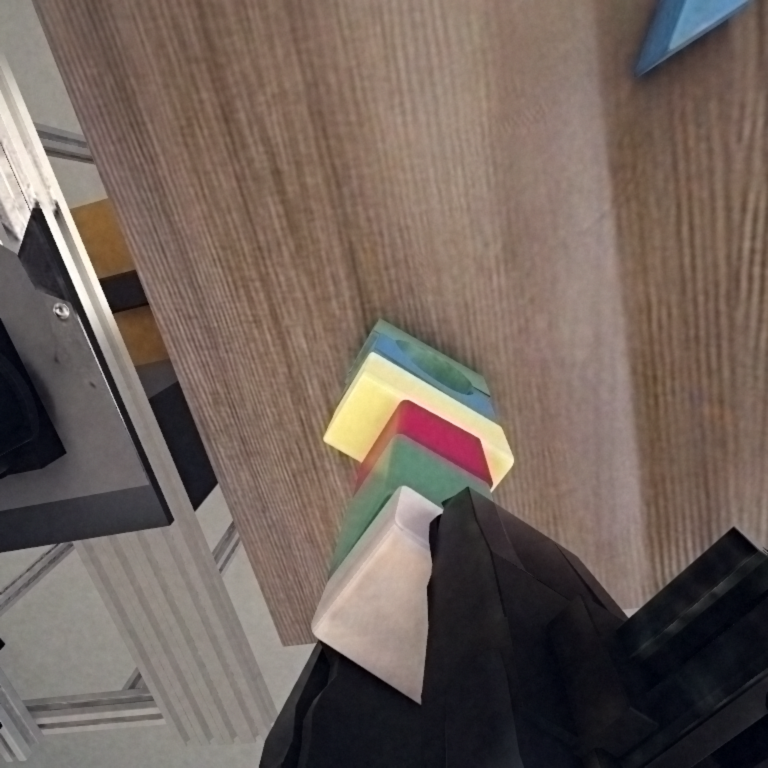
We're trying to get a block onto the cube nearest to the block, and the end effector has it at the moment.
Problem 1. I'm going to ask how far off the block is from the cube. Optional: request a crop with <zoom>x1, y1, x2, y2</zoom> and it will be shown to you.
<zoom>290, 310, 710, 730</zoom>
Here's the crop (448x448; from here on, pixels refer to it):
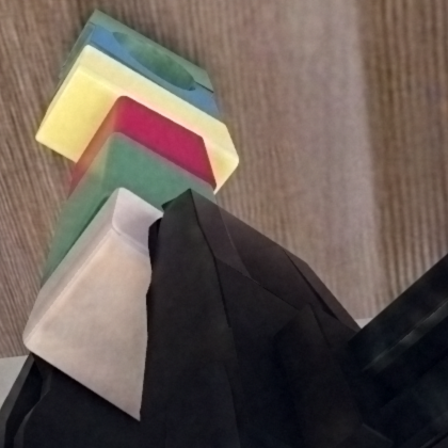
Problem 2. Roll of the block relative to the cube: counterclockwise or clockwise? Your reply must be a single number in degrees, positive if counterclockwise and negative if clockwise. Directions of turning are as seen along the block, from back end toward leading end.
-2
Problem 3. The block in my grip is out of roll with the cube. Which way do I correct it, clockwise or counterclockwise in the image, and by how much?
Counterclockwise, by 2°.
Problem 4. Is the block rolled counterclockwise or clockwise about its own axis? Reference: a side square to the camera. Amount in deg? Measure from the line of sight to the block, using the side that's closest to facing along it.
29 degrees clockwise
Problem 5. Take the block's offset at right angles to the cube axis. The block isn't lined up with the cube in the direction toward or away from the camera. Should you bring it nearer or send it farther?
Farther
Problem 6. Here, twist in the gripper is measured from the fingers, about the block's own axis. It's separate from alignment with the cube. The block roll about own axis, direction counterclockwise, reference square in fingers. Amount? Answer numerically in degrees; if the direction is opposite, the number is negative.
1
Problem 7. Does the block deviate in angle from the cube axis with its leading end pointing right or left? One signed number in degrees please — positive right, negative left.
4
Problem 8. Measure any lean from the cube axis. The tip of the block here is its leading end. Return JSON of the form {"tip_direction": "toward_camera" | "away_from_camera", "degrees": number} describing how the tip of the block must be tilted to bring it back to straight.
{"tip_direction": "toward_camera", "degrees": 4}
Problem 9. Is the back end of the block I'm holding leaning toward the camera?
Yes.
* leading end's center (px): x=144, y=280
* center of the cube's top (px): x=132, y=279
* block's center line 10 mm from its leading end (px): x=140, y=317
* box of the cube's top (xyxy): [34, 190, 238, 359]
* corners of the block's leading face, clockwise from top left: x=119, y=181, x=257, y=272, x=166, y=369, x=40, y=287
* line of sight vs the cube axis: 41 degrees
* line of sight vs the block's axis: 37 degrees
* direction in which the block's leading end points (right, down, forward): [0.15, -0.26, 0.95]
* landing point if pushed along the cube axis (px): x=144, y=269
